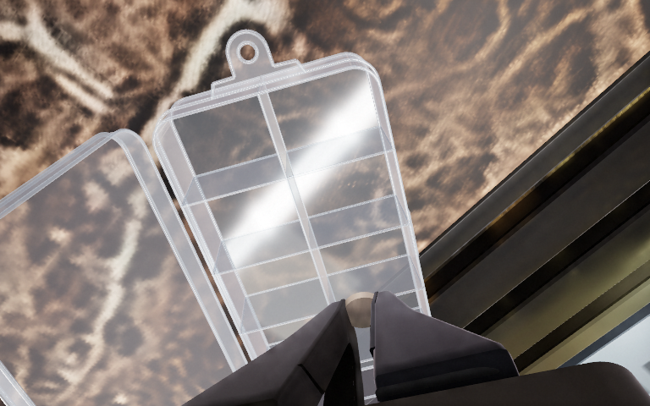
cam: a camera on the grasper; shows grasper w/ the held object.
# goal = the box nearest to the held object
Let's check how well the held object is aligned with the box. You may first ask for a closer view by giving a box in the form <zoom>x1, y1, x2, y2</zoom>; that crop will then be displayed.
<zoom>260, 166, 500, 406</zoom>
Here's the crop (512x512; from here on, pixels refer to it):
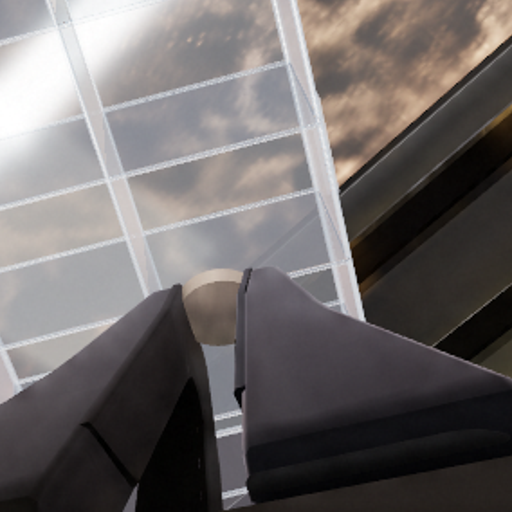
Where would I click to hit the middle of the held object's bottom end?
(218, 296)
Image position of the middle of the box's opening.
(231, 221)
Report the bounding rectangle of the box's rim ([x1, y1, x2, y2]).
[110, 127, 345, 307]
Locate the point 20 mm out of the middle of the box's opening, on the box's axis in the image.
(254, 311)
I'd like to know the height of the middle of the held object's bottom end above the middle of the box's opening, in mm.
9.9
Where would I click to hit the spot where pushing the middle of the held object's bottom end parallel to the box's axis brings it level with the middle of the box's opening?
(209, 253)
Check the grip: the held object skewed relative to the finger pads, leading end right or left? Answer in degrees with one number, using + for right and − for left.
-2
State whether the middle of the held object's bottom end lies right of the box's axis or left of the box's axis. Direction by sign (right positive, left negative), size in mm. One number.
-4.2
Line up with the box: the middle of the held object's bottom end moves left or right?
right
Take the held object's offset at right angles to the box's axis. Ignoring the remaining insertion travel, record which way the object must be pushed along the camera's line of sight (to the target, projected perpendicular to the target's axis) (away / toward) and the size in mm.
Toward, 4.8 mm
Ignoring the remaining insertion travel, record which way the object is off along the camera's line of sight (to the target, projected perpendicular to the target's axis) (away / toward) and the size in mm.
Away, 4.8 mm
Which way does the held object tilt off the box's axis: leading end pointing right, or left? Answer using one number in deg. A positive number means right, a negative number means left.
2
